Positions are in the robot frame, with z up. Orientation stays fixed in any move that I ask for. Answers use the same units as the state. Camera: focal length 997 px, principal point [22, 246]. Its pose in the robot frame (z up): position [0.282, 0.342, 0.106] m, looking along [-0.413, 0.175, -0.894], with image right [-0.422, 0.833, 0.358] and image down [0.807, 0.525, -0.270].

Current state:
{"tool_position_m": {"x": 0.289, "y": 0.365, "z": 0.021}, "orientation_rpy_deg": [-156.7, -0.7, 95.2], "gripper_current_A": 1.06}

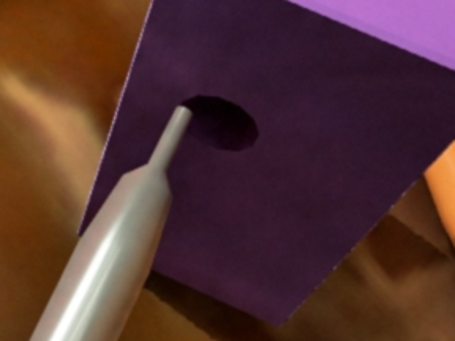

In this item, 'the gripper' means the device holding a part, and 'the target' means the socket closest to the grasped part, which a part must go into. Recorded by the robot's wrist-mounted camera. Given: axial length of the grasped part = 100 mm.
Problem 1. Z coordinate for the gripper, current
0.021
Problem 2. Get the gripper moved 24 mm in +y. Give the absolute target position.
{"x": 0.289, "y": 0.389, "z": 0.021}
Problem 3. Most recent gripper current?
1.06 A
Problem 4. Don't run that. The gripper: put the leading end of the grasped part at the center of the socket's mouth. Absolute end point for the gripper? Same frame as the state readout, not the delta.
{"x": 0.287, "y": 0.369, "z": 0.019}
